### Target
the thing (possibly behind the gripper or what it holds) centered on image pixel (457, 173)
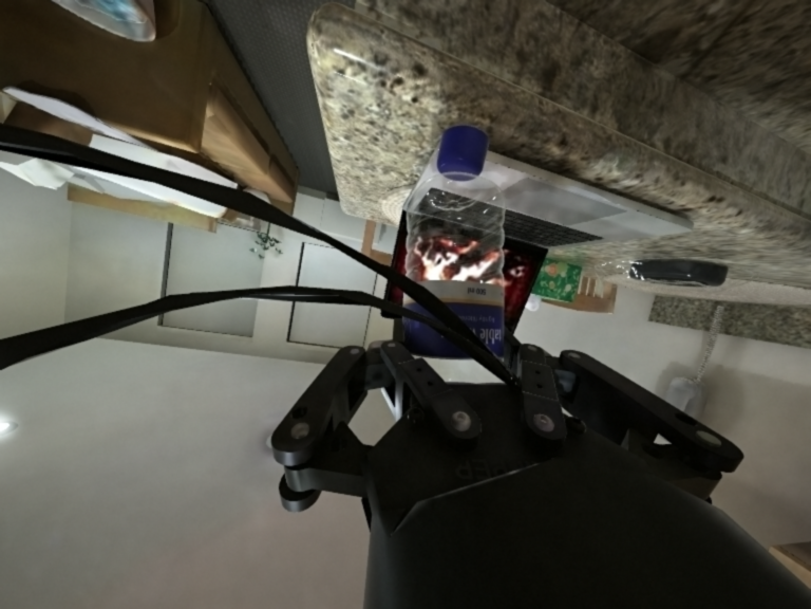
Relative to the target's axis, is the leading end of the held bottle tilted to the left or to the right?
left

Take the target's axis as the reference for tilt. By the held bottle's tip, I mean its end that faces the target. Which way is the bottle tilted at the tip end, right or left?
Left
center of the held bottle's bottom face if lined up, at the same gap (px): (453, 191)
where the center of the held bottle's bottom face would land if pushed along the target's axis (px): (457, 177)
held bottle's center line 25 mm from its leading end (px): (452, 229)

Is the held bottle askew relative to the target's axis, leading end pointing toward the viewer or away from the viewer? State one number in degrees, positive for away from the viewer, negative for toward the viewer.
9

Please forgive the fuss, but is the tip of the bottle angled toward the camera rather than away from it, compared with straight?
No
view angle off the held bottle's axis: 60°
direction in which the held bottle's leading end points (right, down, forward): [0.04, -1.00, 0.08]
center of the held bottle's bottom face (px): (453, 194)

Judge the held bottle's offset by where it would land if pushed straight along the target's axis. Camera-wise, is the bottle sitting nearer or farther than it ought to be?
farther

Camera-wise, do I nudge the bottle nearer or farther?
nearer
